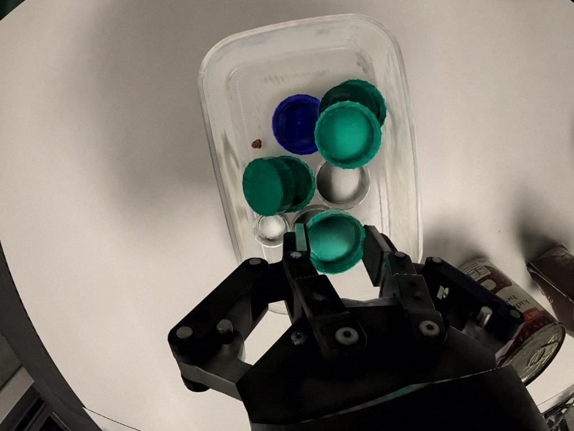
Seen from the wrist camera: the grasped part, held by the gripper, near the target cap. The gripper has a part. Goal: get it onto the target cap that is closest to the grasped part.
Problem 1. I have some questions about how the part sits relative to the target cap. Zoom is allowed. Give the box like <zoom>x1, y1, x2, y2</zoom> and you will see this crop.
<zoom>250, 150, 410, 310</zoom>
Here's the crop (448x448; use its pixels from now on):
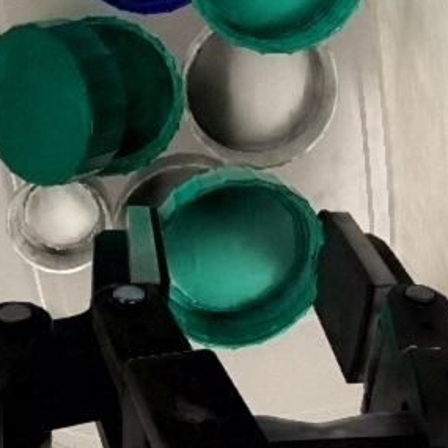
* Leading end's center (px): (230, 246)
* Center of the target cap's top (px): (187, 236)
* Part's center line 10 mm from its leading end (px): (237, 265)
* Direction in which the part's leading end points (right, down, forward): [0.01, -0.34, 0.94]
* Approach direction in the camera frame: [0.05, -0.30, 0.95]
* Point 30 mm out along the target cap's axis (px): (194, 286)
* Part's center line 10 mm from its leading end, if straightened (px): (235, 263)
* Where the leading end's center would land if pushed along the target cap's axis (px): (222, 215)
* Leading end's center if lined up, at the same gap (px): (192, 269)
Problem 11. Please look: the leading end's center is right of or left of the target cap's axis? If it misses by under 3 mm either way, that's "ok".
Right
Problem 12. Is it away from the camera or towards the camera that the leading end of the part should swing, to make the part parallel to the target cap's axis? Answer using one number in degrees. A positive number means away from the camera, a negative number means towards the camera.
3
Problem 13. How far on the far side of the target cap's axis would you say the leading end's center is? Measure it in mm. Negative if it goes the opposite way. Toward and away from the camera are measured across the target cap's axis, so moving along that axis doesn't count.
-3.7
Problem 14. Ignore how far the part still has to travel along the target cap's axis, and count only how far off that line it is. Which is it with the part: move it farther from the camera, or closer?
Move it farther from the camera, 3.7 mm.
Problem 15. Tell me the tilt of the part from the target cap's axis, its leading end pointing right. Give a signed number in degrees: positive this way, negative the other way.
-2
